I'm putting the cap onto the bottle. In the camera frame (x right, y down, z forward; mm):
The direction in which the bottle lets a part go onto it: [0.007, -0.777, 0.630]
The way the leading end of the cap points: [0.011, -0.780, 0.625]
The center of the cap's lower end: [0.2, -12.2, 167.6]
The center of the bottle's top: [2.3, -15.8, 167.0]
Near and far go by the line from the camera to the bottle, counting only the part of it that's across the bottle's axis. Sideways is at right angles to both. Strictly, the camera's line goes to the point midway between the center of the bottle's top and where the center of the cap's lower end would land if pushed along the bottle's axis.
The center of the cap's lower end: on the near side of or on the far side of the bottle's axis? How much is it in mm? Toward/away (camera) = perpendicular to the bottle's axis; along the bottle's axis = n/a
far side, 3 mm
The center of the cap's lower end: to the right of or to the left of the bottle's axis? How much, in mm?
left, 2 mm
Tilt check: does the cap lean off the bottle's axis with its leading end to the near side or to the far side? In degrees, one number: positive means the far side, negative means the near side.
0
